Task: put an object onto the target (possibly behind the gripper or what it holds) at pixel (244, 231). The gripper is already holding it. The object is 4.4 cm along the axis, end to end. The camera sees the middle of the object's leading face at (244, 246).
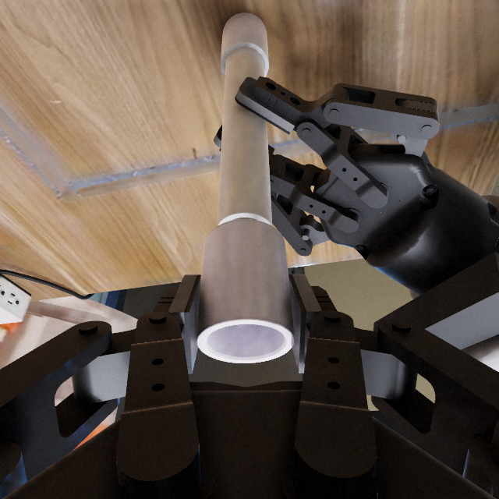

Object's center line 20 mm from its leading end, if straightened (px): (244, 288)
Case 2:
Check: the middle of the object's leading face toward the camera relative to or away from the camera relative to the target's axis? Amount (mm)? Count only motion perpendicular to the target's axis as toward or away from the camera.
16.4 mm toward
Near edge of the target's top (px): (244, 213)
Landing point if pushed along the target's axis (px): (244, 209)
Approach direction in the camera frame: [0.00, -0.81, 0.58]
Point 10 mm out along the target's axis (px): (244, 248)
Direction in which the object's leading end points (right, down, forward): [-0.02, -0.78, 0.63]
